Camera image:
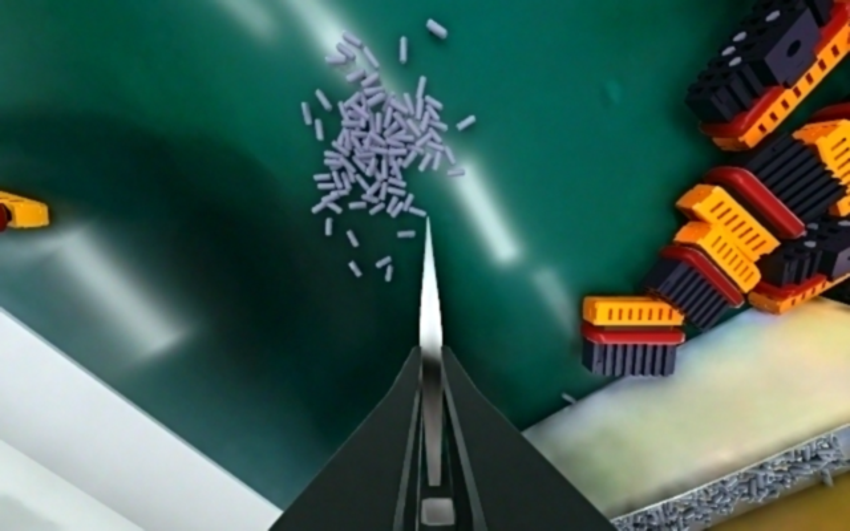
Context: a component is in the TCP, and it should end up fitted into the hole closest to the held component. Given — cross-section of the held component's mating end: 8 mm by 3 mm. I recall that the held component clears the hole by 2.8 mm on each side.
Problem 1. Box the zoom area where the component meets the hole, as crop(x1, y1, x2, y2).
crop(350, 391, 490, 531)
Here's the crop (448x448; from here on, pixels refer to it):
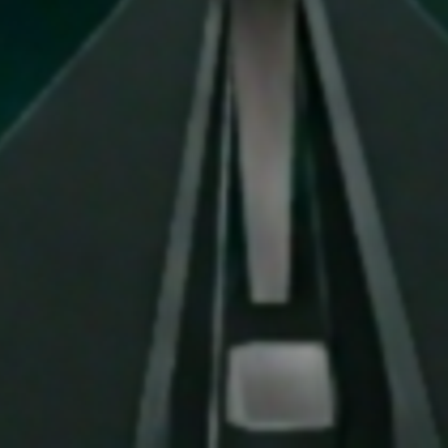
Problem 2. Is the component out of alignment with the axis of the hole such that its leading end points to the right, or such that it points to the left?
Left
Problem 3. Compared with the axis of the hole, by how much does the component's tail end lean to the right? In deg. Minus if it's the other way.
3.9
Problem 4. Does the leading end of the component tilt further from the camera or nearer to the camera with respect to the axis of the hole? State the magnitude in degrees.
4.7 degrees nearer
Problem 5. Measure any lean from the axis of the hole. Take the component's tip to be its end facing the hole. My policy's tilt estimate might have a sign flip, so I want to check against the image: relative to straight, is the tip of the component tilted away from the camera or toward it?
The tip is tilted toward the camera.
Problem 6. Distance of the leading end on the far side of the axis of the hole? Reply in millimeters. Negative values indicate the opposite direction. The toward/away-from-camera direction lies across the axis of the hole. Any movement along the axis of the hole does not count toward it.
9
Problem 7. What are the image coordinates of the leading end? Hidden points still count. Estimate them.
(269, 297)
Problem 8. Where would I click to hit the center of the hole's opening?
(285, 383)
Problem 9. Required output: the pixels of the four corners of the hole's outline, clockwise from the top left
(237, 348), (333, 346), (337, 422), (234, 423)
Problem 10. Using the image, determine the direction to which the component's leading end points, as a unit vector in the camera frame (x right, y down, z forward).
[0.03, 0.98, 0.18]
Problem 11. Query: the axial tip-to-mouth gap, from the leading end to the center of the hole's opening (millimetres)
3
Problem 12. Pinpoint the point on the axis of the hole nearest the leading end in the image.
(283, 366)
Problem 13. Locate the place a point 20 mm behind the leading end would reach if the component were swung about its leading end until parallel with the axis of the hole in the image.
(257, 191)
